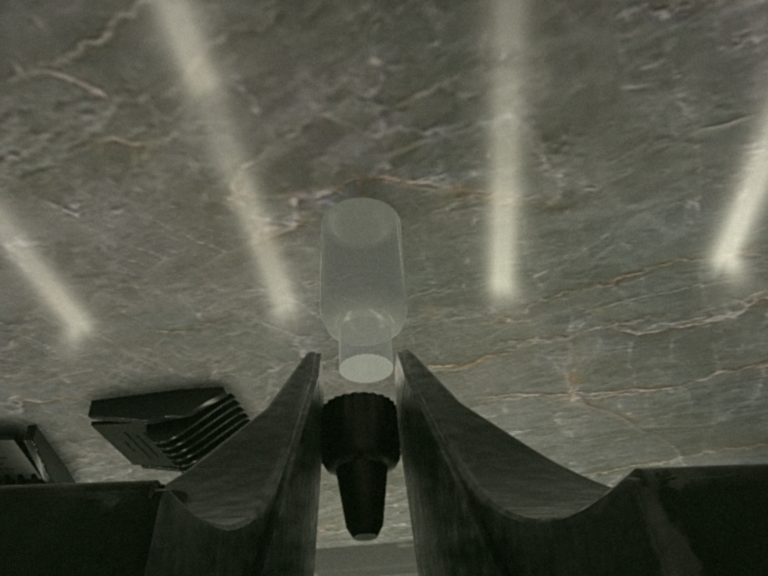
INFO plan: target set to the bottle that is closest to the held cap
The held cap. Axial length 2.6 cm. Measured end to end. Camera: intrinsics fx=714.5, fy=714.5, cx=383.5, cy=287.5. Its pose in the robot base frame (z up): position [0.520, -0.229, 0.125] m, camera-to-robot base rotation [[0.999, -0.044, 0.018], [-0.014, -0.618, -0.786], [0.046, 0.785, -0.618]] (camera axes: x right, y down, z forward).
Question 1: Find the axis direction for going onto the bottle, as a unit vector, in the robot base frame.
[0.00, 0.00, -1.00]
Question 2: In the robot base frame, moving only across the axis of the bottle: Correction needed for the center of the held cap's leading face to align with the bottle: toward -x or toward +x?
+x
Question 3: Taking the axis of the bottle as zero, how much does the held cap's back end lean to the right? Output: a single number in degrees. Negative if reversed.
1
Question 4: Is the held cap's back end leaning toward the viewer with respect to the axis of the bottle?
no
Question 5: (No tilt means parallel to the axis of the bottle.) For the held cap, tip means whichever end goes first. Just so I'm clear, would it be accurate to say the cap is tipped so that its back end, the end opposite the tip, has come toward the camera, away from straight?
No
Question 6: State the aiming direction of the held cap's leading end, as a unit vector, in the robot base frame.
[-0.02, 0.04, -1.00]
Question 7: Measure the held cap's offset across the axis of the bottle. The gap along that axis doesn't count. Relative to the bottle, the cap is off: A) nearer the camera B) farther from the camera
A
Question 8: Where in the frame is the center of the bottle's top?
(366, 368)
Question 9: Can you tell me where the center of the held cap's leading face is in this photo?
(358, 409)
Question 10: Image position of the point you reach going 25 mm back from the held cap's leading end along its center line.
(365, 534)
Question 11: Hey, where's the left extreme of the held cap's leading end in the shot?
(320, 411)
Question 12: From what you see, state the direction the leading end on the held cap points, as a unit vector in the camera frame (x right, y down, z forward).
[-0.07, -0.81, 0.59]
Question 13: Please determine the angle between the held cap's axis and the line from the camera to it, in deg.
64°
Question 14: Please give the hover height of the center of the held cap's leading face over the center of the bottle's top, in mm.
11.5 mm
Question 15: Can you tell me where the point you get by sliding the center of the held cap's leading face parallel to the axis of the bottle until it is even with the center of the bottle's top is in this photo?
(357, 360)
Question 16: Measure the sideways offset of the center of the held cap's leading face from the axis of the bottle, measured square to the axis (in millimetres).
3.8 mm
